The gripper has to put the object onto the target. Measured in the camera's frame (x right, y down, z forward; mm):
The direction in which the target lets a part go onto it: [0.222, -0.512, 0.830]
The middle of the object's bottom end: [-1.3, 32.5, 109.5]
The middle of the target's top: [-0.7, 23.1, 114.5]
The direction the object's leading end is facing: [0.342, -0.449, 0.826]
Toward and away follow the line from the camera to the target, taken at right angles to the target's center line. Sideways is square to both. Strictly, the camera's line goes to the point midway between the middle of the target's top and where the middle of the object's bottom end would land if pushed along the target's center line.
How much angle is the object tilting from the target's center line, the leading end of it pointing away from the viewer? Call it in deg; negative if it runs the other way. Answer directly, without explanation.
1
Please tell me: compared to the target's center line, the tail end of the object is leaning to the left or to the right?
left
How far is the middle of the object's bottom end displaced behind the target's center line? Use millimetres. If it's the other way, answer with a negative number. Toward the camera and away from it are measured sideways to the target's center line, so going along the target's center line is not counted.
5
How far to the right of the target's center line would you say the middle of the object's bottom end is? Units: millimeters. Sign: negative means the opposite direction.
3
